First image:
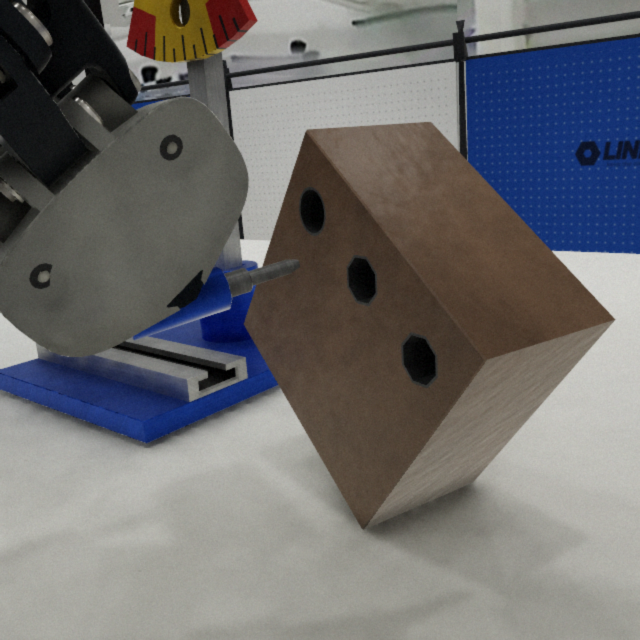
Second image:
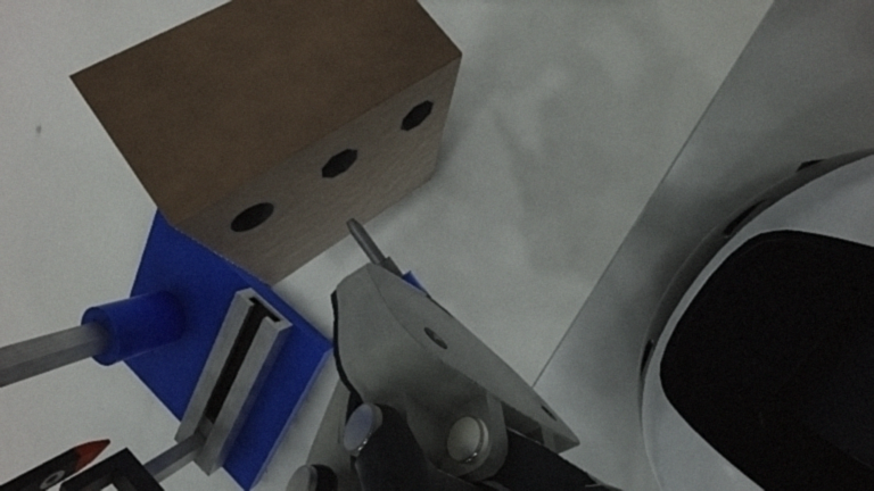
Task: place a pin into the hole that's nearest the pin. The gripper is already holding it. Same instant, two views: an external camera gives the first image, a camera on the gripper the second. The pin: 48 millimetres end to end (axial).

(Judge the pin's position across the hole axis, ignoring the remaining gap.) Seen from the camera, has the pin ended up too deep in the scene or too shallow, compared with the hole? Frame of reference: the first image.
Too deep
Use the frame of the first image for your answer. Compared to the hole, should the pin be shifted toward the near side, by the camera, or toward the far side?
Toward the near side, 3.5 mm.
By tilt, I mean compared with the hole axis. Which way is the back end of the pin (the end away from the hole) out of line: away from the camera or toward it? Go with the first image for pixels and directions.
Away from the camera
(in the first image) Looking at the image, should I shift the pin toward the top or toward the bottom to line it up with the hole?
Shift it toward the bottom of the image.
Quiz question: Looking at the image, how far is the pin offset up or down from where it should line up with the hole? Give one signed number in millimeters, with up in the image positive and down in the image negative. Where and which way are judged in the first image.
+7.8 mm
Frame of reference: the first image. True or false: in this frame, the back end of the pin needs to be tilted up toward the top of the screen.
True
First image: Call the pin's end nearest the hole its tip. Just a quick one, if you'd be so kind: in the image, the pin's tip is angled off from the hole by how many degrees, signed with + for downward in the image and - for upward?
-6.5°
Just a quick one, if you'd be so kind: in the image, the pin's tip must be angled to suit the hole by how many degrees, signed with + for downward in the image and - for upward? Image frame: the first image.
+6.5°
